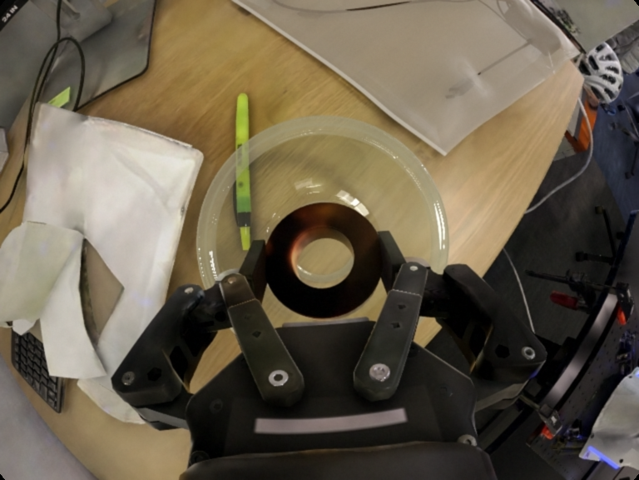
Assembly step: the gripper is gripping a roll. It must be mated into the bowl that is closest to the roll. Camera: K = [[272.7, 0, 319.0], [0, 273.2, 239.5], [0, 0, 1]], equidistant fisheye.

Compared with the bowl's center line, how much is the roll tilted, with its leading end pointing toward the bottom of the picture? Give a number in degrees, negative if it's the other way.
21
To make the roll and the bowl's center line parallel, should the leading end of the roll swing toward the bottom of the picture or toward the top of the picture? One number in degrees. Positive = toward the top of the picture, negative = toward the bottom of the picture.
21
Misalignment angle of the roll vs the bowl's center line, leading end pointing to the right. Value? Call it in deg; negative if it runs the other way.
8
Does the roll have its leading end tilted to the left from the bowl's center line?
No
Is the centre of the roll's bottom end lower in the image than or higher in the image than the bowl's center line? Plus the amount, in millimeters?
13 mm lower
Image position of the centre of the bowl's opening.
(327, 243)
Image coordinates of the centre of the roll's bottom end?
(325, 265)
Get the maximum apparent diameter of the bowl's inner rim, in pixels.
226
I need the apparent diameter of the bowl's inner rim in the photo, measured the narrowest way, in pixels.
223
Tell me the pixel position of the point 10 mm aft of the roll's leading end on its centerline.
(323, 260)
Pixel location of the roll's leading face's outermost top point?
(327, 215)
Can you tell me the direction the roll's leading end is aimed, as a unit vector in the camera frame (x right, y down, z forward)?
[0.12, 0.35, 0.93]
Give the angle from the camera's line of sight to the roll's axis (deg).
17
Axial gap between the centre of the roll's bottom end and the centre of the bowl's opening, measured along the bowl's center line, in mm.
Unclear when looking along the axis: roughly 4 to 23 mm. A look from the side would help.
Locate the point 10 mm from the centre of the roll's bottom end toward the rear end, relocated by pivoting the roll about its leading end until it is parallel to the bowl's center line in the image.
(326, 267)
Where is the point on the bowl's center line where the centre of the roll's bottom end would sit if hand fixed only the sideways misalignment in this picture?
(328, 244)
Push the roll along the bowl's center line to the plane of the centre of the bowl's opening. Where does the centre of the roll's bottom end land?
(324, 263)
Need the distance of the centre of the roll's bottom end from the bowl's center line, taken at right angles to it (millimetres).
13
